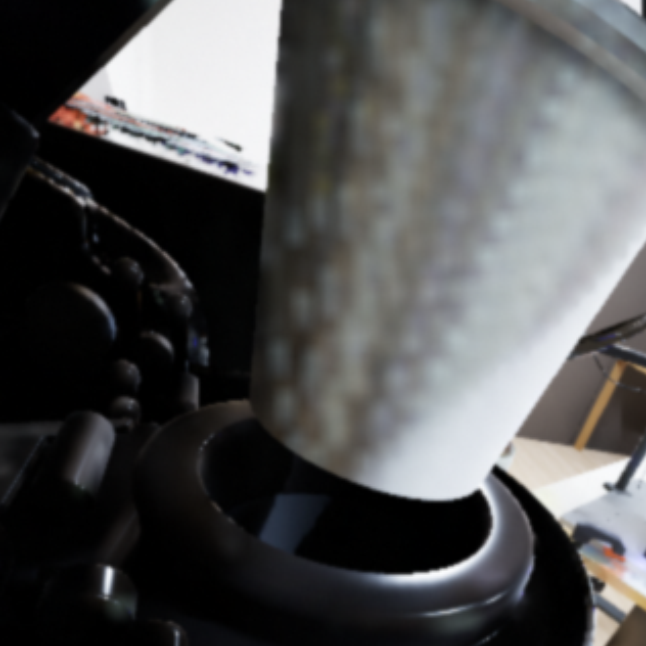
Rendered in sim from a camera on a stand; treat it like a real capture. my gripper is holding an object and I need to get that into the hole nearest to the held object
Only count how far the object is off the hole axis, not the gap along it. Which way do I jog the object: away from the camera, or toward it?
away
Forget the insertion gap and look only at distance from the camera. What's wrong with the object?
Too close to the camera.
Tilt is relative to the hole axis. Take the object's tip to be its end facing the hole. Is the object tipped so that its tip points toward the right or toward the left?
Its tip points toward the left.
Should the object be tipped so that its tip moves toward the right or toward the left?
Its tip should move toward the right.
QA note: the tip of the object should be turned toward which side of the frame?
Right
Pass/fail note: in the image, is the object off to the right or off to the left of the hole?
Off to the right
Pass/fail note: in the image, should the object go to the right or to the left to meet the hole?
To the left
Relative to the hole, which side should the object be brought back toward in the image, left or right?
Left
